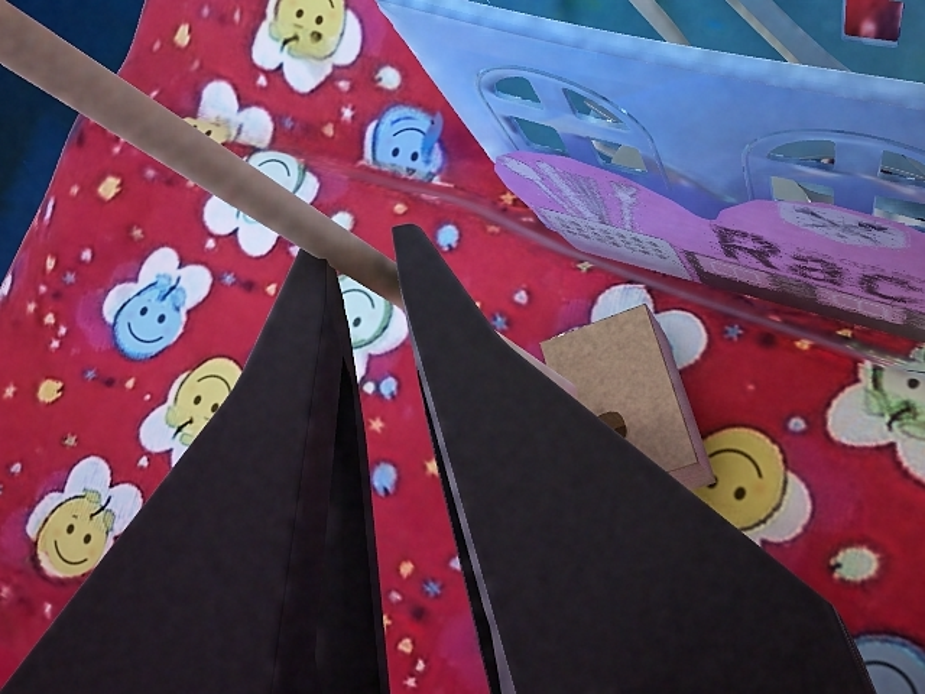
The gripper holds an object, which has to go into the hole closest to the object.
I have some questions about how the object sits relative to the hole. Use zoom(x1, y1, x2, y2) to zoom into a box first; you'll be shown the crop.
zoom(520, 310, 670, 460)
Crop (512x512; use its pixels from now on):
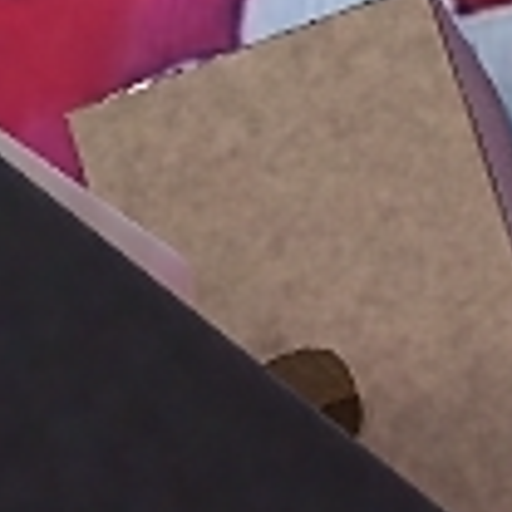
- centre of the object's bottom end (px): (159, 289)
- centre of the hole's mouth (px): (302, 407)
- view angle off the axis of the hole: 18°
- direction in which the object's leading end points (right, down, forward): [0.35, 0.21, 0.91]
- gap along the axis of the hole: 24.0 mm
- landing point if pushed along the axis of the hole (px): (254, 371)
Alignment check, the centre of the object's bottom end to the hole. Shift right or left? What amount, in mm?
right, 3.3 mm
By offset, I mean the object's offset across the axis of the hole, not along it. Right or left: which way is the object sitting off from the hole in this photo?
left
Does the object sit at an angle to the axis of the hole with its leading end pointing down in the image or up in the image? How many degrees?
Can't tell exactly from this view: somewhere between 39° up and 15° down. I'd look again from closer, or from another side.
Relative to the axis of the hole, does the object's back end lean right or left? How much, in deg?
Hard to tell from this view: probably between 29° left and 24° right. I'd look again from closer, or from another side.
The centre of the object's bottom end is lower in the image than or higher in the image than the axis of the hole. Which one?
higher
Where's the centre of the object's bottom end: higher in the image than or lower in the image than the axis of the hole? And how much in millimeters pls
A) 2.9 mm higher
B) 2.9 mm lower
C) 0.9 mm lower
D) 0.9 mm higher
A
